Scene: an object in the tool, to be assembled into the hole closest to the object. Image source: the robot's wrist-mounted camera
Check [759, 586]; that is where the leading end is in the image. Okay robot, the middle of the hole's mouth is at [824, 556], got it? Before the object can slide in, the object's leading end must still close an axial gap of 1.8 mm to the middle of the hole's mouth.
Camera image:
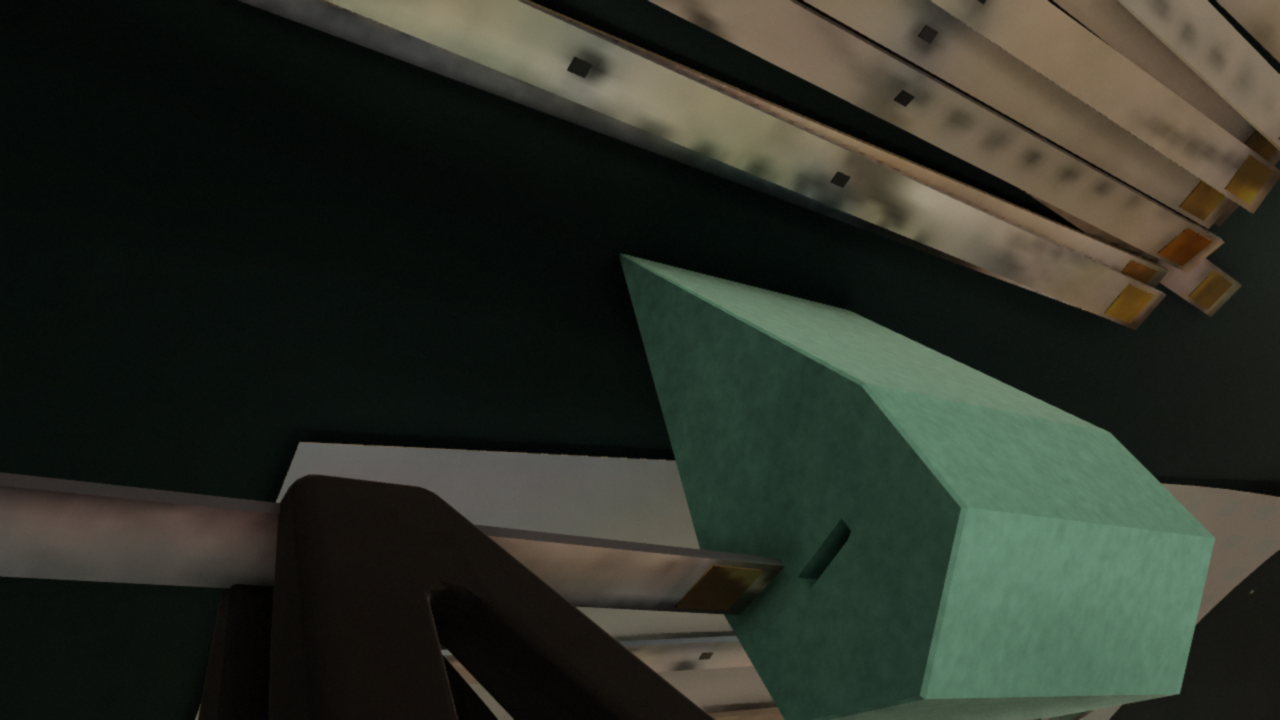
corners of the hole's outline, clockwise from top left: [841, 518], [852, 533], [807, 593], [797, 577]
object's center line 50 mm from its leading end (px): [434, 560]
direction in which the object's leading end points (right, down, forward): [0.68, 0.18, 0.72]
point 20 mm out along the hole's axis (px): [694, 545]
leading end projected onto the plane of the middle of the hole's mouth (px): [770, 587]
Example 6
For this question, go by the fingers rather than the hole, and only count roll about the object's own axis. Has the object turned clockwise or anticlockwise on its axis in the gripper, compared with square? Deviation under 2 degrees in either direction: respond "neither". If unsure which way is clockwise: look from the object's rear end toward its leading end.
neither
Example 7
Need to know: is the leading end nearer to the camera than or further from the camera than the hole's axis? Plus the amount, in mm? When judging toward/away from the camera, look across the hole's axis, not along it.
further, 9 mm
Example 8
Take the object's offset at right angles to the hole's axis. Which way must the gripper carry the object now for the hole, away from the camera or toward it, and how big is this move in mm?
Toward the camera, 9 mm.
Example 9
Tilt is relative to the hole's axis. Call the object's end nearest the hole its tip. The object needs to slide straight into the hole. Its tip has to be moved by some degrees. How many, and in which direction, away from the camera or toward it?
10 degrees, toward the camera.
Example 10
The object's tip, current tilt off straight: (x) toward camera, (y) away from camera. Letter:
y
